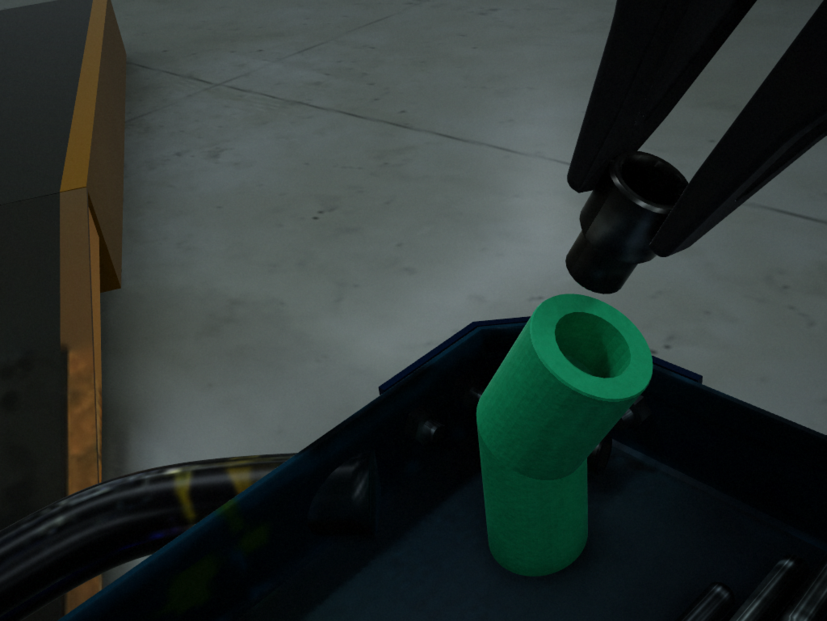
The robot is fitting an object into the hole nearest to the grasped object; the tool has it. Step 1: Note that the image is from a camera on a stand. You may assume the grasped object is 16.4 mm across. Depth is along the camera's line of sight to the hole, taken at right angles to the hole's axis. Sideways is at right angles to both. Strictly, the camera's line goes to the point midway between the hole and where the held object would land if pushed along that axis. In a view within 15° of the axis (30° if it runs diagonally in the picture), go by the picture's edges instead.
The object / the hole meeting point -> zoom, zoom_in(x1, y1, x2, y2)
zoom_in(420, 70, 760, 410)
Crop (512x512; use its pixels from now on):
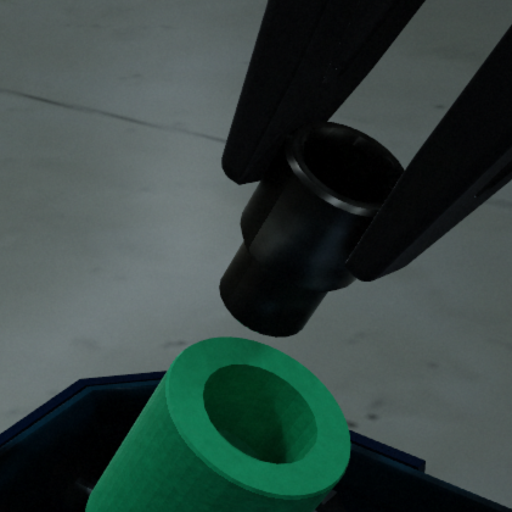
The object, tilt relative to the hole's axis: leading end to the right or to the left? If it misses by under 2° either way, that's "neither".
neither
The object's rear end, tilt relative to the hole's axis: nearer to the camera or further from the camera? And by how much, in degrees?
0.5° nearer
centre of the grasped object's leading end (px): (261, 304)
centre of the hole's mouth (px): (260, 412)
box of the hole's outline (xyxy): [202, 364, 317, 464]
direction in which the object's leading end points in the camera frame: [-0.28, 0.63, 0.72]
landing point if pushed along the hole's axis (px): (201, 394)
